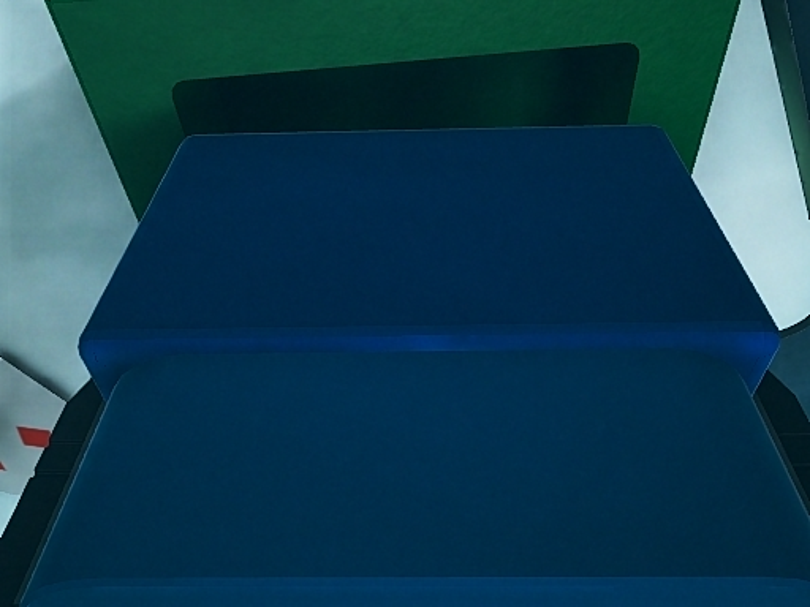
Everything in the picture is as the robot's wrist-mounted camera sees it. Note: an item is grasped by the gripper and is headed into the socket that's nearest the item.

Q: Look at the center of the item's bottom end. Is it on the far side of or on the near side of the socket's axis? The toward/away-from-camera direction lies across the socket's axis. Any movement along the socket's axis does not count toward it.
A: Far side

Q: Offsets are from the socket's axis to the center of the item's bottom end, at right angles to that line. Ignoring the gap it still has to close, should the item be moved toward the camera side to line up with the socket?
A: Yes

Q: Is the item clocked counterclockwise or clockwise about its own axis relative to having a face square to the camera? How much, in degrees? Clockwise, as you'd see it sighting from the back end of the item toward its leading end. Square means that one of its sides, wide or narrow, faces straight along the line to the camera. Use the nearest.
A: 0°

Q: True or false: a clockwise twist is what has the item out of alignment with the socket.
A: True

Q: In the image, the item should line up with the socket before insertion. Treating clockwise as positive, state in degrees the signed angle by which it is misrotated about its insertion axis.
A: +2°

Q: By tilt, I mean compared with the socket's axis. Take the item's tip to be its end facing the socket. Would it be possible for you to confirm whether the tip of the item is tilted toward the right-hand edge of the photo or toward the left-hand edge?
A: It is tilted toward the right-hand edge.

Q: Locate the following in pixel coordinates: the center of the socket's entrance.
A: [416, 248]

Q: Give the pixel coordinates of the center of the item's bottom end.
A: [423, 301]

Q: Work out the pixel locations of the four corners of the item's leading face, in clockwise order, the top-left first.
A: [181, 130], [665, 119], [585, 415], [266, 418]

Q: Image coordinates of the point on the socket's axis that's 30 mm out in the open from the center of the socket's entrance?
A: [432, 379]

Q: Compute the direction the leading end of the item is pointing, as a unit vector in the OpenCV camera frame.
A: [0.01, -0.69, 0.73]

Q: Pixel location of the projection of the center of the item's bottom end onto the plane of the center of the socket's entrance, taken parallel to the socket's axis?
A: [417, 254]
